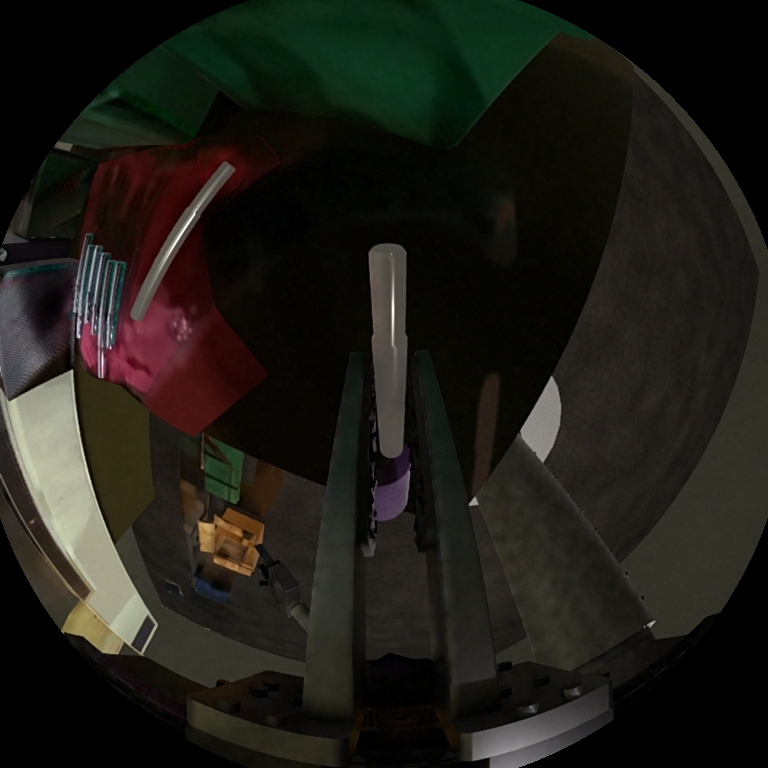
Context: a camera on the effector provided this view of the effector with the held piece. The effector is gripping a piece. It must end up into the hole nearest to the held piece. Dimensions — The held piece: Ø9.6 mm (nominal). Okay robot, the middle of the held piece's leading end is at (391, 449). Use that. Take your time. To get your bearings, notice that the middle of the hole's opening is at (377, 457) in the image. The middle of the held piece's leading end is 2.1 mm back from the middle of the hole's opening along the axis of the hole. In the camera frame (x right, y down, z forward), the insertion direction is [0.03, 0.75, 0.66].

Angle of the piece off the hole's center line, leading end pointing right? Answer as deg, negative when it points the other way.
0

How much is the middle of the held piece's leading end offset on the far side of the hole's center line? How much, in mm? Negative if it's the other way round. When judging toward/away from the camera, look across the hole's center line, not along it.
2.5

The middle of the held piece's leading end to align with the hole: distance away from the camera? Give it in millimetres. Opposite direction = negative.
-2.5

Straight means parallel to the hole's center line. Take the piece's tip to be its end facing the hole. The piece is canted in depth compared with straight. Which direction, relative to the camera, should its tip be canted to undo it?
Toward the camera

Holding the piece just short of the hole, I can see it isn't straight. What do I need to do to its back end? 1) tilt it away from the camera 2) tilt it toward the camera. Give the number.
1

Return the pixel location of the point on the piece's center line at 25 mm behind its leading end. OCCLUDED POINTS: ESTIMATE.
(390, 414)

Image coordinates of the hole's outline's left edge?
(365, 458)

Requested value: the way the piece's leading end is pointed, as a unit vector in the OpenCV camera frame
[0.03, 0.68, 0.73]

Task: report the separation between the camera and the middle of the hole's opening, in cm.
12.1 cm

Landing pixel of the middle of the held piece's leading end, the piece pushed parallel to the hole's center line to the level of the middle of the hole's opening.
(391, 452)

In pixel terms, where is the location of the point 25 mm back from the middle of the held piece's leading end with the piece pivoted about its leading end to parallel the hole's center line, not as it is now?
(390, 409)

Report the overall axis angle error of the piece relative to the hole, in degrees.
6
